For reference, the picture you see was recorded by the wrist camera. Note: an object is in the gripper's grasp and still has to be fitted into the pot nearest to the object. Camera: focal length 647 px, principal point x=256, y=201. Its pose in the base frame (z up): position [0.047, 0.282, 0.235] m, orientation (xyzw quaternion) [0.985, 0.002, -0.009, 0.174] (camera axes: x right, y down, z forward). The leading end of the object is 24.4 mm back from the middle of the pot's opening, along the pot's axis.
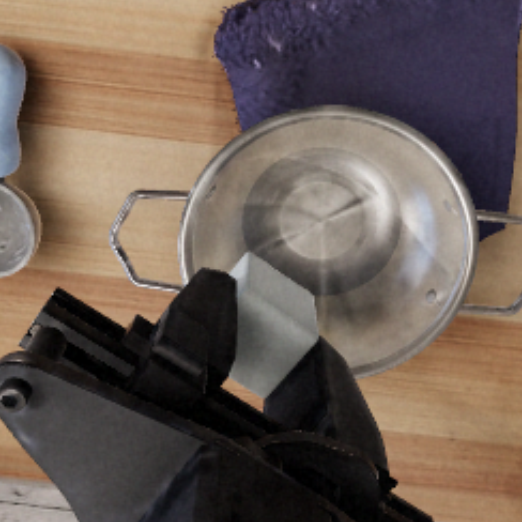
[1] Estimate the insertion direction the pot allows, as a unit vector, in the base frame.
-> [0.00, 0.00, -1.00]
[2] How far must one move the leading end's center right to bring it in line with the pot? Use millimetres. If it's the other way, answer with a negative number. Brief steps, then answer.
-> Leading end at x=257, y=302, pot at x=327, y=256
Gap along the axis ≈ 24.4 mm
Pushed straight in, it lands at x=258, y=265
Its miss has a component of 69.7 px left
Scale that way ≈ 3.06 px/mm
Offset = 69.7 / 3.06 = 22.8 mm
So: 22.8
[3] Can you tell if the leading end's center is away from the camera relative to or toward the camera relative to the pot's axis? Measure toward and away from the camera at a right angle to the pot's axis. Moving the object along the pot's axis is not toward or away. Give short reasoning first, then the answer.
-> Leading end at x=257, y=302, pot at x=327, y=256
Gap along the axis ≈ 24.4 mm
Pushed straight in, it lands at x=258, y=265
Its miss has a component of 4.1 px away from the camera
Scale that way ≈ 2.78 px/mm
Offset = 4.1 / 2.78 = 1.5 mm
So: away
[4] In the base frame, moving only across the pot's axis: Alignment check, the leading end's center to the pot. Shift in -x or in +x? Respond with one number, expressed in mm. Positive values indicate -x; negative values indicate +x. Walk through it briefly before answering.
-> Move right ≈ 22.8 mm, along [1.00, 0.09, 0.00]
Move away from the camera ≈ -1.5 mm, along [0.09, -1.00, 0.00]
x: 22.8 × 1.0 + -1.5 × 0.09 = 22.7 mm
So: -22.7
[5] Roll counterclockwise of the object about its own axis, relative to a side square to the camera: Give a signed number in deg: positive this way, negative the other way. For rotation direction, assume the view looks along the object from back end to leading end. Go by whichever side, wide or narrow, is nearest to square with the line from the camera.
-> -34
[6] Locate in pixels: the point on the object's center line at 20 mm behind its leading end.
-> x=255, y=338
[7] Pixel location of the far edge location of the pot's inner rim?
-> x=334, y=374
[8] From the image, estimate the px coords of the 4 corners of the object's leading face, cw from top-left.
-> x=248, y=248, x=315, y=294, x=265, y=352, x=199, y=309
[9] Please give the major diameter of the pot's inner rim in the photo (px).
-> 277 px
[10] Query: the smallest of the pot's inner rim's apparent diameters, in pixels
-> 254 px
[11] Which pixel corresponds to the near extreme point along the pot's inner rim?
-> x=319, y=119
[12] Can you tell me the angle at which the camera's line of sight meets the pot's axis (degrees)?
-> 25°
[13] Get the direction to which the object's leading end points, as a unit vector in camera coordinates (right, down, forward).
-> [0.02, -0.33, 0.94]
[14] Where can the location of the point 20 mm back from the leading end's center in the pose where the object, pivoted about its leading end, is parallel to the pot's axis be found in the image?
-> x=255, y=339
